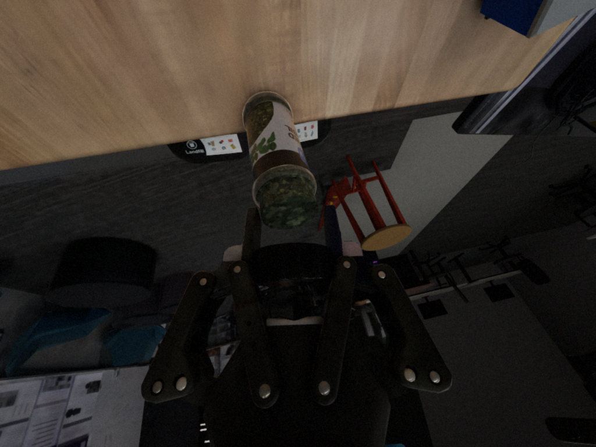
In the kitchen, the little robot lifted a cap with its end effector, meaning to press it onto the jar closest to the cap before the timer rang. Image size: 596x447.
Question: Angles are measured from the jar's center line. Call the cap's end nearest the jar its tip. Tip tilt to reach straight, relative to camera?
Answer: 10° away from the camera.

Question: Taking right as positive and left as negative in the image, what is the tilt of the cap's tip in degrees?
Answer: 10°

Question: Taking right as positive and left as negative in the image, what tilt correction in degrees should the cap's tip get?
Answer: -10°

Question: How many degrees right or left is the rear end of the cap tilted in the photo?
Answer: 10° left.

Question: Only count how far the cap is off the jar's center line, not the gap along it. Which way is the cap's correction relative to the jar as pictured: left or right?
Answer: Right
